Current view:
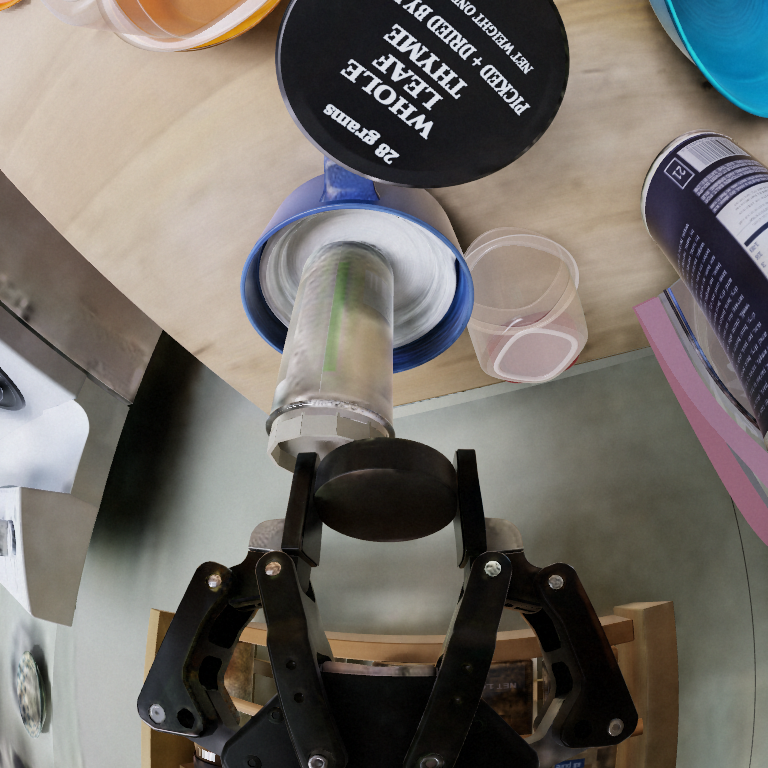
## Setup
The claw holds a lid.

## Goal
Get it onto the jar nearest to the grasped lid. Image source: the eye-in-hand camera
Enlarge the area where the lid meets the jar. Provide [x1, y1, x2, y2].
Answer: [120, 240, 540, 660]
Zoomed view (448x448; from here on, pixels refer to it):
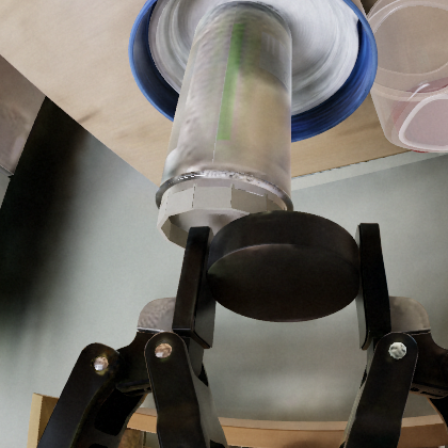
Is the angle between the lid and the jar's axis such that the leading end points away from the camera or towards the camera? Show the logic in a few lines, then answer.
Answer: Leading end at (284, 258)
10 mm back along its center line: (283, 284)
If it were straight, that would be at (283, 287)
The difference has a component of 2.2 px towards the camera
At about 0.88 px/mm, that's 2.2 / 0.88 = 2.5 mm
Its rear end leans asin(2.5 / 10) = 14° that way, so its leading end points away from the camera
Final answer: away
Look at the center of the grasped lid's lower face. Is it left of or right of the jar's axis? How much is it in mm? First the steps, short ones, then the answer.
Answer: Leading end at (284, 258), jar at (221, 236)
Gap along the axis ≈ 6.5 mm
Pushed straight on, it lands at (284, 241)
Its miss has a component of 63.5 px right
Scale that way ≈ 2.95 px/mm
Offset = 63.5 / 2.95 = 21.5 mm
Final answer: 21.5 mm right
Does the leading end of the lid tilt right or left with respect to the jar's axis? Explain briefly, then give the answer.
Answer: Leading end at (284, 258)
10 mm back along its center line: (283, 284)
If it were straight, that would be at (283, 287)
The difference has a component of 0.9 px left
At about 3.1 px/mm, that's 0.9 / 3.1 = 0.3 mm
Its rear end leans asin(0.3 / 10) = 2° that way, so its leading end points right
Final answer: right
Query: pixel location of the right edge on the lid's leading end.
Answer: (357, 262)
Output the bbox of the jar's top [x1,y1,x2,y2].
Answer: [157, 207, 285, 258]
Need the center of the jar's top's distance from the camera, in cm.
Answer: 14.0 cm
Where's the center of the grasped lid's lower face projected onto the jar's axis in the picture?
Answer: (219, 254)
